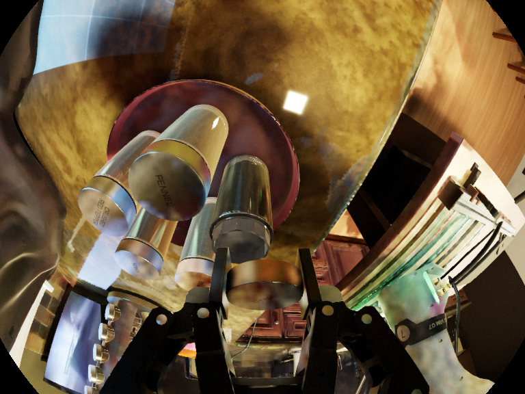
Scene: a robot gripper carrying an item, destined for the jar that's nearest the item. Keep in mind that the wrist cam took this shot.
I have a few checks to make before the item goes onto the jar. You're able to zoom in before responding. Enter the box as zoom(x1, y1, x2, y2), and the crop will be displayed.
zoom(170, 150, 360, 340)
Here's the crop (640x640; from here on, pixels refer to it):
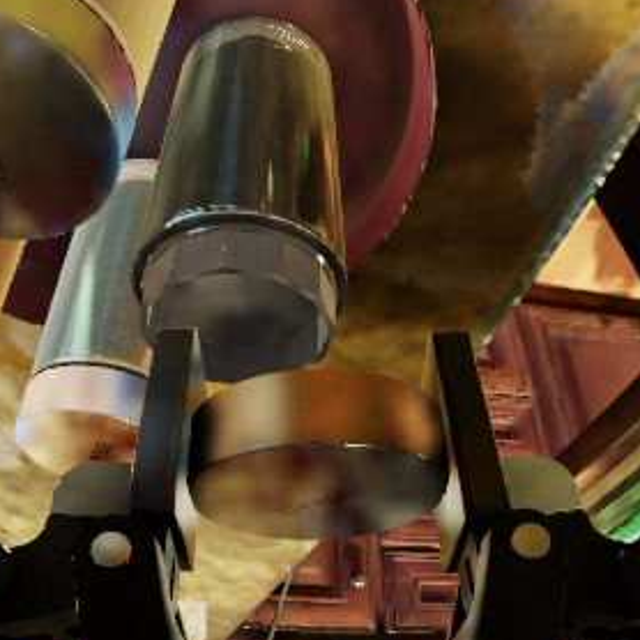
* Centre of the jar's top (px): [235, 333]
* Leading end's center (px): [316, 433]
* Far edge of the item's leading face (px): [310, 481]
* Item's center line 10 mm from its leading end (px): [319, 486]
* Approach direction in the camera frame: [-0.02, -0.62, 0.78]
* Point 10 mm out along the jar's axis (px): [232, 377]
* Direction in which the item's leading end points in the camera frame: [-0.03, -0.65, 0.76]
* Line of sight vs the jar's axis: 53 deg
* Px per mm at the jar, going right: 5.3
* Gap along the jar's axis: 0.0207 m
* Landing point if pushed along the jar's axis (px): [314, 338]
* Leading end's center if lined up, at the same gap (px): [229, 429]
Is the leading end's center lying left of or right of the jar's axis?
Right
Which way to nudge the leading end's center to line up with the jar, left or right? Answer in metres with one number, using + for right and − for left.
-0.0148
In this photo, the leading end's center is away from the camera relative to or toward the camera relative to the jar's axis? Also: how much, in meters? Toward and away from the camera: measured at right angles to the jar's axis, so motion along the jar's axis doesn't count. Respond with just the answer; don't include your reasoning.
Away, 0.0008 m
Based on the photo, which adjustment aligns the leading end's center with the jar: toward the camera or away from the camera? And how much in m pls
Toward, 0.0008 m
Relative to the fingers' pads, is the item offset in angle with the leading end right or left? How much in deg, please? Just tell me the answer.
Left, 1 deg
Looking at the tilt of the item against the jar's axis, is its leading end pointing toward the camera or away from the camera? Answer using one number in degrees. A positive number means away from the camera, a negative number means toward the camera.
-2
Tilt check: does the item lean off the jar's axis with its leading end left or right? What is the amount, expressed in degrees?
Left, 1 deg
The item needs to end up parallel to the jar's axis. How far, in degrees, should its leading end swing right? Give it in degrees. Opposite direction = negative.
1
